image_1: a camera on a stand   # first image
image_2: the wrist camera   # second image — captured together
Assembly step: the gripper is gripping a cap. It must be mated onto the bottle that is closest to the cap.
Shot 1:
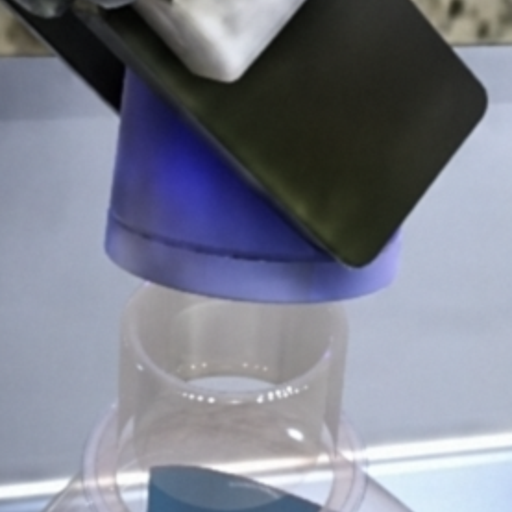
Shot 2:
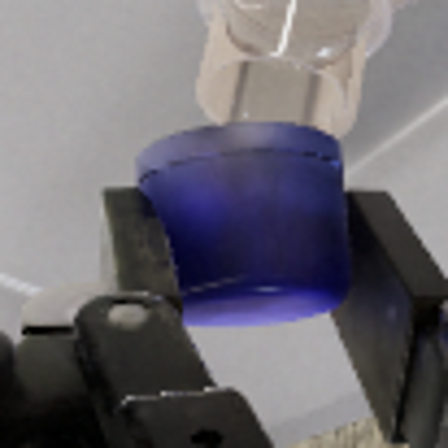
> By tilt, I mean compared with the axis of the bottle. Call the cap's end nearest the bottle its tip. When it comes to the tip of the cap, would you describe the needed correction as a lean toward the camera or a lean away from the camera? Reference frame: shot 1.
Away

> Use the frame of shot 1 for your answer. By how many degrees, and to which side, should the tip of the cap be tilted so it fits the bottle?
2° to the right

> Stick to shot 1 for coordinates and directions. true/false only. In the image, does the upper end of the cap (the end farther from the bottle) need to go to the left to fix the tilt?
true

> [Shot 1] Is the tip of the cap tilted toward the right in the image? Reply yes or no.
no

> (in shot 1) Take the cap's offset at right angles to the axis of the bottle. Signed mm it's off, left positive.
-1.3 mm

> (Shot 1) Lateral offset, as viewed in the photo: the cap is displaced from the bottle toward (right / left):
Right

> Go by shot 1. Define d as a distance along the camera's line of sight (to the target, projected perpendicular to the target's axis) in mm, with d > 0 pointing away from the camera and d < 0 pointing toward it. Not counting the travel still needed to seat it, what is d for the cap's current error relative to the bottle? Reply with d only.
-4.0

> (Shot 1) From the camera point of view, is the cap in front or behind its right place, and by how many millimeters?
In front, 4.0 mm

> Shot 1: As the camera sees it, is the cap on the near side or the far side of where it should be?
the near side
